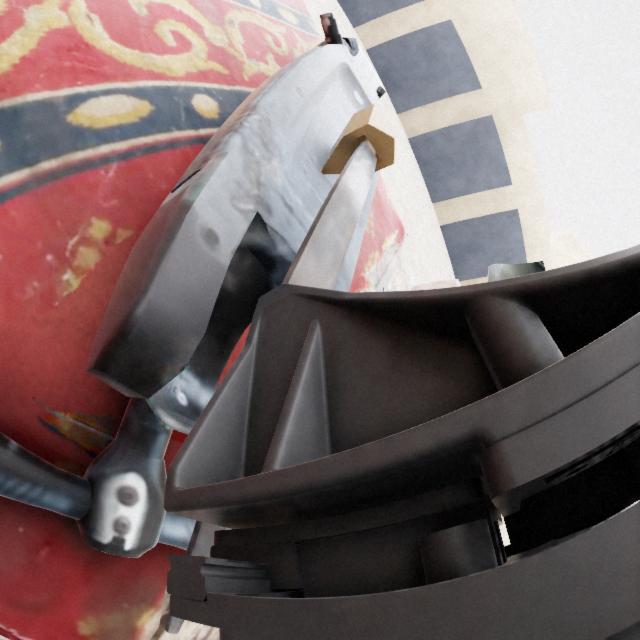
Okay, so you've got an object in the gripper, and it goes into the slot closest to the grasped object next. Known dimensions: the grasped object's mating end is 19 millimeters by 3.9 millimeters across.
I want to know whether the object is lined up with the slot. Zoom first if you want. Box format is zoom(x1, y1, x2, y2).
zoom(310, 100, 420, 210)
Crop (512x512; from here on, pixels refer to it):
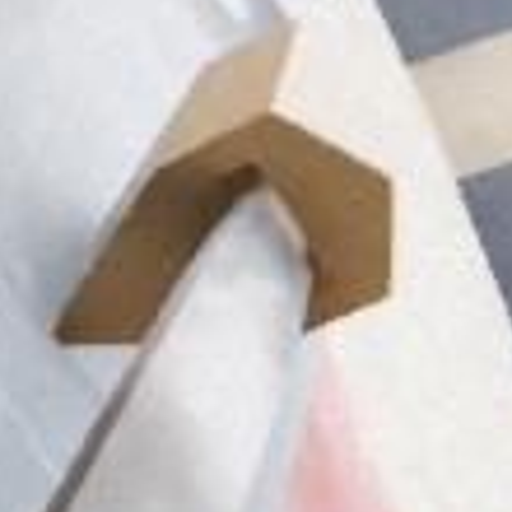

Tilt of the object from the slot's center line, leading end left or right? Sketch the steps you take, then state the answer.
Leading end at (278, 235)
50 mm back along its center line: (185, 434)
If it were straight, that would be at (230, 420)
The difference has a component of 40.1 px left
At about 9.2 px/mm, that's 40.1 / 9.2 = 4.4 mm
Its rear end leans asin(4.4 / 50) = 5° that way, so its leading end points right
=> right

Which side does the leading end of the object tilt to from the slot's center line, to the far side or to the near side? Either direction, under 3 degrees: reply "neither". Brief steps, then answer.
Leading end at (278, 235)
50 mm back along its center line: (185, 434)
If it were straight, that would be at (230, 420)
The difference has a component of 26.5 px to the far side
At about 7.51 px/mm, that's 26.5 / 7.51 = 3.5 mm
Its rear end leans asin(3.5 / 50) = 4° that way, so its leading end points to the near side
=> near side

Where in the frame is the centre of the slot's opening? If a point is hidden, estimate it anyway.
(275, 232)

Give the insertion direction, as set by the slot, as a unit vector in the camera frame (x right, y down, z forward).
[0.22, -0.80, 0.55]

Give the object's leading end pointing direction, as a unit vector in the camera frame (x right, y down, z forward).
[0.31, -0.81, 0.49]

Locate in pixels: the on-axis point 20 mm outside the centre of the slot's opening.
(258, 296)

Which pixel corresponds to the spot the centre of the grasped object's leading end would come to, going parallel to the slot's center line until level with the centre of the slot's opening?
(279, 232)

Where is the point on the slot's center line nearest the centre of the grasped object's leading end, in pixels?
(274, 235)
